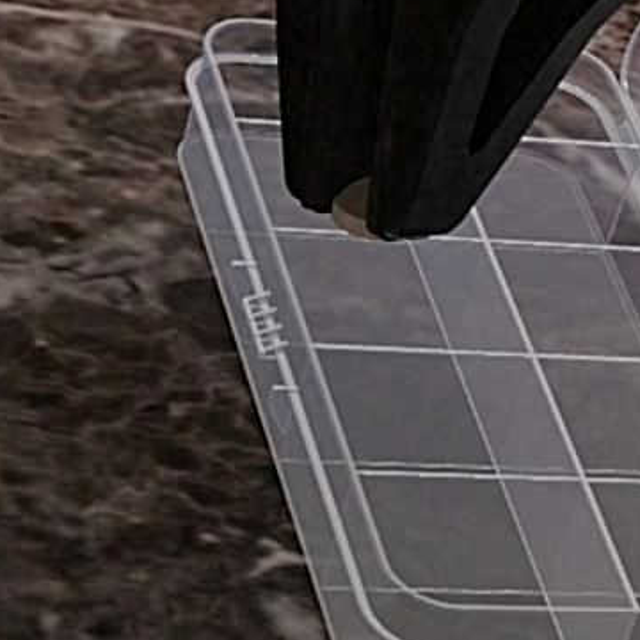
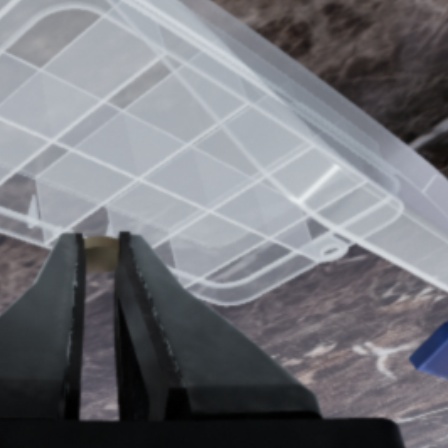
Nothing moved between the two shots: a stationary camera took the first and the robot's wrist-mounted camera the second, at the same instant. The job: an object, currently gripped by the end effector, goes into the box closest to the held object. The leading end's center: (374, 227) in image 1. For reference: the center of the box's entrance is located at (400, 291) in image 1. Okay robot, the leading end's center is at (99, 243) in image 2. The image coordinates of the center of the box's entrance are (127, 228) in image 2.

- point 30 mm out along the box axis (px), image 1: (456, 107)
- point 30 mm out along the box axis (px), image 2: (152, 343)
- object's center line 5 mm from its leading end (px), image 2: (100, 262)
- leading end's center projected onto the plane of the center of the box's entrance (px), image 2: (96, 226)
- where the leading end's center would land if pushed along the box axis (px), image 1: (366, 256)
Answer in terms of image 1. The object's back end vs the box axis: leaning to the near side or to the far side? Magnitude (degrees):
far side, 4°
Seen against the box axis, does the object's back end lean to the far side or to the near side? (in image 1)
far side
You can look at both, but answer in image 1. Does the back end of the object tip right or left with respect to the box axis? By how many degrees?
left, 8°
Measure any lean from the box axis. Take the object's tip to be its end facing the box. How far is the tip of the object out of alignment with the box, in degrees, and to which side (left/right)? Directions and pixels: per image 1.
8 degrees, right
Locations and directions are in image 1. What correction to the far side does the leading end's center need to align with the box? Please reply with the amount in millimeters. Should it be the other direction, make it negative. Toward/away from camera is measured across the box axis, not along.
-6
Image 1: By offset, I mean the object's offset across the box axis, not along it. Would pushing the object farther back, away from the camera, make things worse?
Yes
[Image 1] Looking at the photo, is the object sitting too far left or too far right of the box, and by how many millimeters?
Too far left, 6 mm
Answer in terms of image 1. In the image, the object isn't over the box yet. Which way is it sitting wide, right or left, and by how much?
Left, 6 mm
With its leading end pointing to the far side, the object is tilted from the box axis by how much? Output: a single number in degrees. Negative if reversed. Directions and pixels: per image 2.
+1
